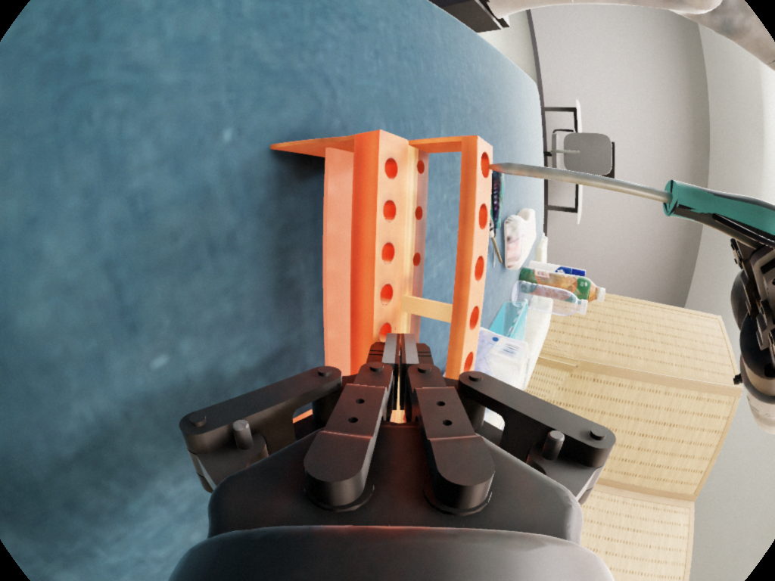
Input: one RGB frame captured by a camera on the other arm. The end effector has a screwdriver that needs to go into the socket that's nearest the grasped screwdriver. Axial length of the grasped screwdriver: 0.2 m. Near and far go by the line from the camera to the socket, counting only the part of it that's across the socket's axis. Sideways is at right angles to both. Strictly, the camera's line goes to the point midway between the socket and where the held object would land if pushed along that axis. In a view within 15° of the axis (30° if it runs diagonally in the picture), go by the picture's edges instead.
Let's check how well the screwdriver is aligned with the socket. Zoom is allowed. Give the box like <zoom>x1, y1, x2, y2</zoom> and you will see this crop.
<zoom>450, 120, 550, 220</zoom>
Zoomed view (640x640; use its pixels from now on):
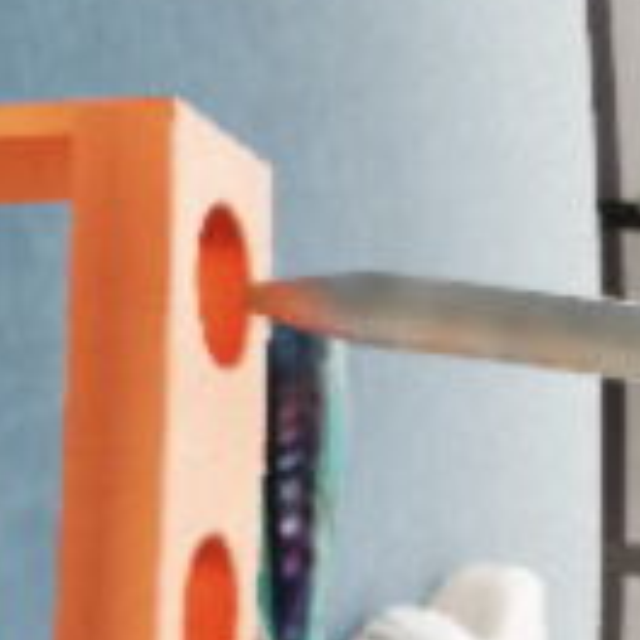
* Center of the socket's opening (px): x=225, y=286
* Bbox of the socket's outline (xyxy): [197, 203, 252, 368]
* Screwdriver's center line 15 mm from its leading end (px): x=441, y=317
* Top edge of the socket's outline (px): x=222, y=203
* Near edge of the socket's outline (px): x=197, y=286
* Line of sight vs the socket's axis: 71°
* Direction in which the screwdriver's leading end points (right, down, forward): [-0.92, -0.16, 0.37]
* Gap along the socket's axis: 1 mm
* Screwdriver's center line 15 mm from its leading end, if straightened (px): x=436, y=301
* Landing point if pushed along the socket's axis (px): x=232, y=297

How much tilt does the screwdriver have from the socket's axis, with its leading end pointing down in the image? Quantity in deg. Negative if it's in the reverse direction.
-5

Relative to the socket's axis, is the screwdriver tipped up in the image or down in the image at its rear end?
Down

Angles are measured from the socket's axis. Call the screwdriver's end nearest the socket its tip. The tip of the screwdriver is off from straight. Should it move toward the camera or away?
away

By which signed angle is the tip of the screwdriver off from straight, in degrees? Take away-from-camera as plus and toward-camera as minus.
-13°
